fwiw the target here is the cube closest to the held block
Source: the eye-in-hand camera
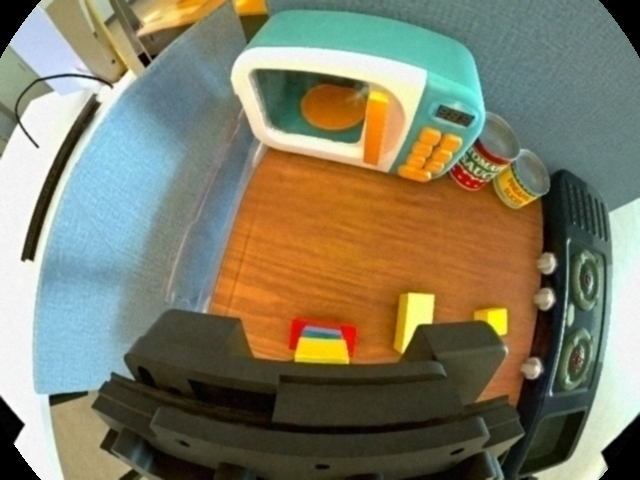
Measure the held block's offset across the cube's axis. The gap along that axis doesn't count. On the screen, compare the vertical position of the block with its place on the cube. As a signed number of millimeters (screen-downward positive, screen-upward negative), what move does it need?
-1.8 mm

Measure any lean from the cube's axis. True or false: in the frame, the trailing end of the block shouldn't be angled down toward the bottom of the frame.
True

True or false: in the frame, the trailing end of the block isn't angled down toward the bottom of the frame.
False

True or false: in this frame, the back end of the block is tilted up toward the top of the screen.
False

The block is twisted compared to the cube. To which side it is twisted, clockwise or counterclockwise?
Counterclockwise

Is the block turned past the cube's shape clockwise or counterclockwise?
counterclockwise

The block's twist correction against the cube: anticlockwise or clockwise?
The twist correction is clockwise.
